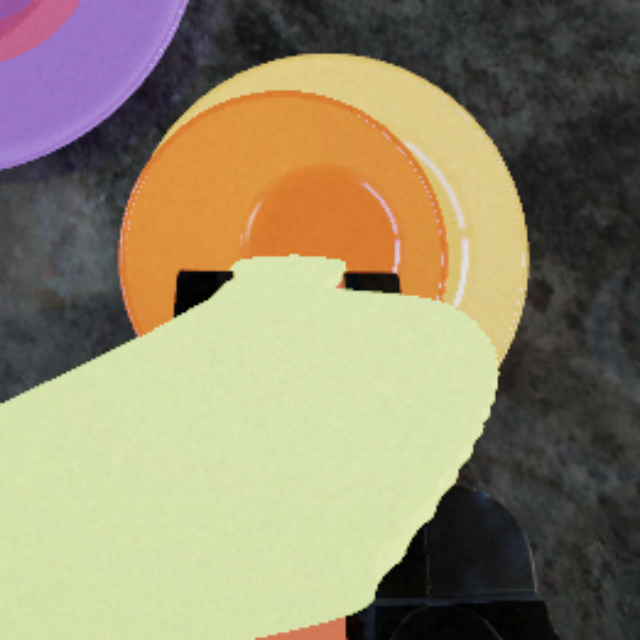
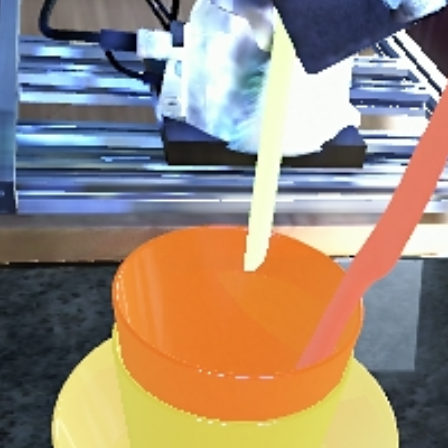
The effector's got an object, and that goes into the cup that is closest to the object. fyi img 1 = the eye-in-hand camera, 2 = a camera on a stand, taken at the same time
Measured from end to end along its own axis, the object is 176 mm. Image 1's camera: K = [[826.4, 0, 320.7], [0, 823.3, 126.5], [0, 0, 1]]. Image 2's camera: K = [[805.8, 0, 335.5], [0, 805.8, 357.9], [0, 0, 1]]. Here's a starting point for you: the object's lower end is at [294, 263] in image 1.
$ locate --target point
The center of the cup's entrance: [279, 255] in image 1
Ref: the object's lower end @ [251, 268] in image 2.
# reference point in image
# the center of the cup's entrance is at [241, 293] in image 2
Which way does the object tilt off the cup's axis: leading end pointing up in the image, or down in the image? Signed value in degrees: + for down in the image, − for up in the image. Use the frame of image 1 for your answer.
0.0
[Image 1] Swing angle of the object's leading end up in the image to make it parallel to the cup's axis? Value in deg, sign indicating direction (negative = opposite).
0.0
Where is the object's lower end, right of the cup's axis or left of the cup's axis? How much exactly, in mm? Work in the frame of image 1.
4.5 mm right
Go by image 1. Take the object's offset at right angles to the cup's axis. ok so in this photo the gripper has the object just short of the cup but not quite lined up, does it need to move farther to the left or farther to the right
farther to the left
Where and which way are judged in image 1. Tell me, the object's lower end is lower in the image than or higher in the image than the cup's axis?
lower
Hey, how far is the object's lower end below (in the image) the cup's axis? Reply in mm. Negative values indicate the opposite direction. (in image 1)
1.6
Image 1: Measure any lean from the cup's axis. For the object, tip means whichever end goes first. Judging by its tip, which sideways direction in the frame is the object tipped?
Left
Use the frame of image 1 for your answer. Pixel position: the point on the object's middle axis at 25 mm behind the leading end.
[290, 268]
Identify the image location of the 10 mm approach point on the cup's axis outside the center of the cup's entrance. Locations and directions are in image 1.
[271, 256]
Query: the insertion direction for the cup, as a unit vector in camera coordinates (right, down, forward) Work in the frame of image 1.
[0.12, 0.13, 0.98]
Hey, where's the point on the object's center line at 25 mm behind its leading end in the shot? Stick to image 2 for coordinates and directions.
[261, 191]
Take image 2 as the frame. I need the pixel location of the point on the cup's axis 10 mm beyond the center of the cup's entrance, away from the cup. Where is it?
[244, 266]
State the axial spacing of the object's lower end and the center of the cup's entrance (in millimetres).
6.9
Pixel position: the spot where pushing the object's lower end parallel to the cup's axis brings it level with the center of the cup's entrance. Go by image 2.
[249, 286]
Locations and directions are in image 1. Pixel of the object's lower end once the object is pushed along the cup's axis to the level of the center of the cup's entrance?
[298, 262]
